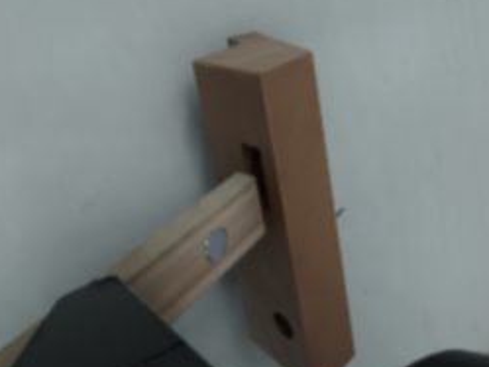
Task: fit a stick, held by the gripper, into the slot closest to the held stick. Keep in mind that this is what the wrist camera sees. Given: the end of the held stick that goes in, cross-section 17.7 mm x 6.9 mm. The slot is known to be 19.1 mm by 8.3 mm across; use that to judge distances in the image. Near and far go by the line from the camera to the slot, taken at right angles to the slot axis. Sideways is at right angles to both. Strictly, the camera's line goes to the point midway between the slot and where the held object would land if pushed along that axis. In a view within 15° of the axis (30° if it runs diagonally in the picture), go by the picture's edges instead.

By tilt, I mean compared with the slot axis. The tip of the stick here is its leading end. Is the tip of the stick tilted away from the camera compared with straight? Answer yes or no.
yes
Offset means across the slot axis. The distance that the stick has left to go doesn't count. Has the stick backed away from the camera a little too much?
Yes
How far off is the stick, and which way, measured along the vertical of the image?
5 mm toward the bottom
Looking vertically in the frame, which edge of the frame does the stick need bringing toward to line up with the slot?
The top edge
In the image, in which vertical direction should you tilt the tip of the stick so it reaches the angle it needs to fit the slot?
Down
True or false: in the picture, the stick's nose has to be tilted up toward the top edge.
False
